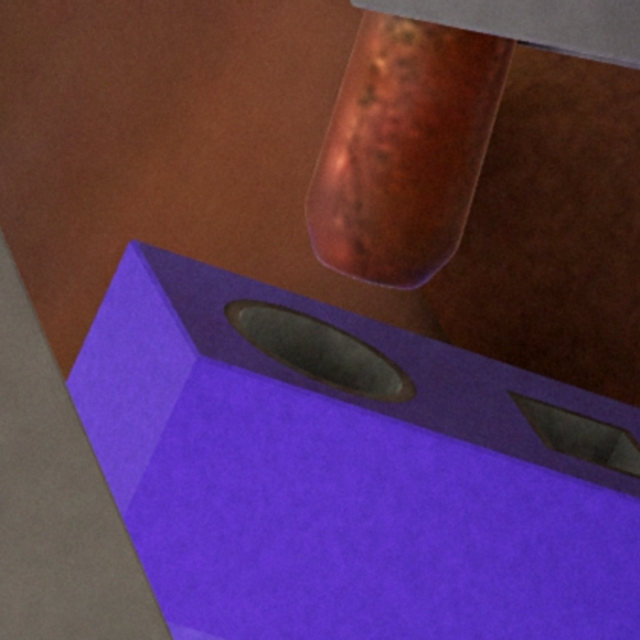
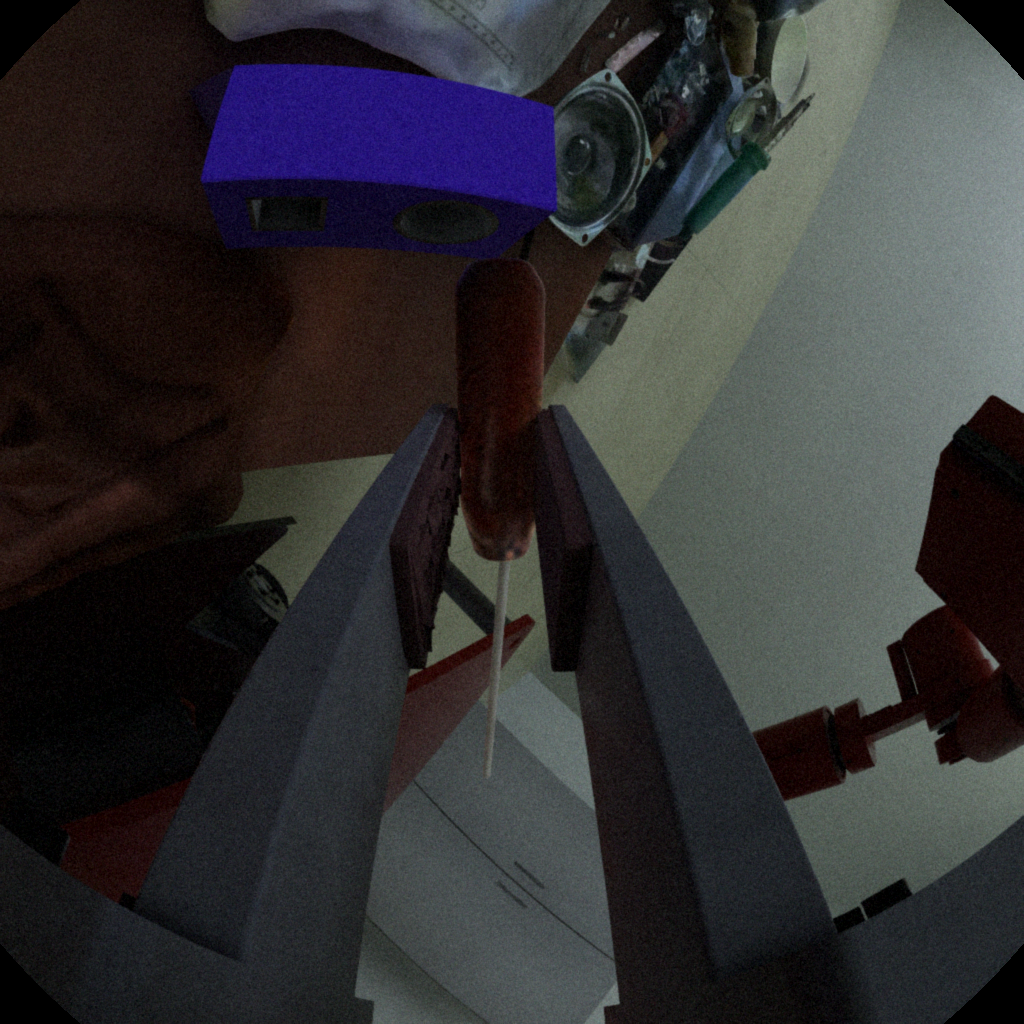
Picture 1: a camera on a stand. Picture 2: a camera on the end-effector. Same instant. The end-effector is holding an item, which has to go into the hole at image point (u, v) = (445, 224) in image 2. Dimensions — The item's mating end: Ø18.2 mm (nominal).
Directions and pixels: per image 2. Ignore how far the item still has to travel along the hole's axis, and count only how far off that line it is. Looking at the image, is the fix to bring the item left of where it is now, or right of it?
The fix is to bring it left.
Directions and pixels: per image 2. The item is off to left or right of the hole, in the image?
Right
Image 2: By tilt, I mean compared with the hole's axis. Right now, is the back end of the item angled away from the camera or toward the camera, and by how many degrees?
Away from the camera, 11.6 degrees
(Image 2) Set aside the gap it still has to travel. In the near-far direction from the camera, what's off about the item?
It's too near the camera.
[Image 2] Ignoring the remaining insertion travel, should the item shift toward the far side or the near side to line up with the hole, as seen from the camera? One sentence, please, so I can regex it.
It should shift toward the far side.
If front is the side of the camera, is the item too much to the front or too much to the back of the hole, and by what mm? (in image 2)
Too much to the front, 14.8 mm.
